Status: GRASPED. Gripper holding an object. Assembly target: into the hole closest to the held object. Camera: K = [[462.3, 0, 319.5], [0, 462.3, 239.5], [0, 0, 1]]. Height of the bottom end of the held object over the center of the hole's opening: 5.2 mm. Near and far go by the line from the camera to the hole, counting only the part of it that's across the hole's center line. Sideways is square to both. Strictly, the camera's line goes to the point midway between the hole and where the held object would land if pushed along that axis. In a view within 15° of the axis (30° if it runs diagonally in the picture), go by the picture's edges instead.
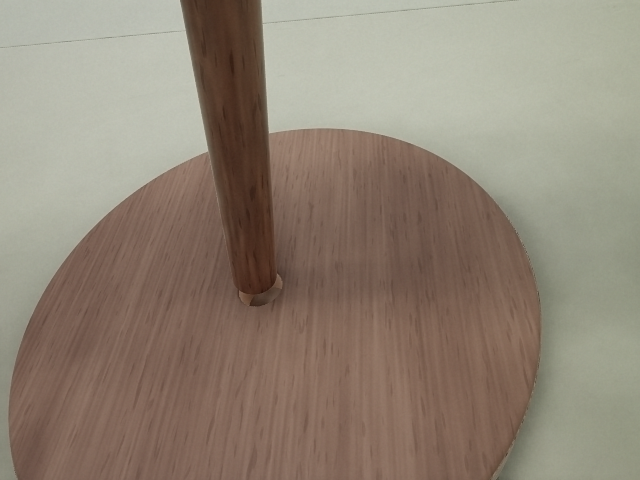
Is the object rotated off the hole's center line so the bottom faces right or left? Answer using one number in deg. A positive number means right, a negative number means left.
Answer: -11.2
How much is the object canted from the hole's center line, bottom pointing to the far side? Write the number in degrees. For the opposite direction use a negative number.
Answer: 7.0
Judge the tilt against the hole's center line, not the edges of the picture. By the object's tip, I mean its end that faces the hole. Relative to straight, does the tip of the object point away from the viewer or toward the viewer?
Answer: away
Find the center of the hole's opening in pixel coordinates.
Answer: [259, 286]
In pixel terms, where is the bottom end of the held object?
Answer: [254, 277]
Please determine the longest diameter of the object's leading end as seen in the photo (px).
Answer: 45 px
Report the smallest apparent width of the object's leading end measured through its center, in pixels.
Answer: 36 px
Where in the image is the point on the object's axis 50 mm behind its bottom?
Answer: [235, 125]
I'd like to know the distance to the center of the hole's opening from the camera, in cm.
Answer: 13.2 cm
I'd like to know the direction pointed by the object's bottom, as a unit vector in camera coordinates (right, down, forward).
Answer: [-0.04, 0.64, 0.77]
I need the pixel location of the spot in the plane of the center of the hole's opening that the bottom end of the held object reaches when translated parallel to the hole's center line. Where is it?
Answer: [260, 288]
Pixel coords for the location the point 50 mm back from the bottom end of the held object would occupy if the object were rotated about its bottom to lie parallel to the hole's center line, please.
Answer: [177, 126]
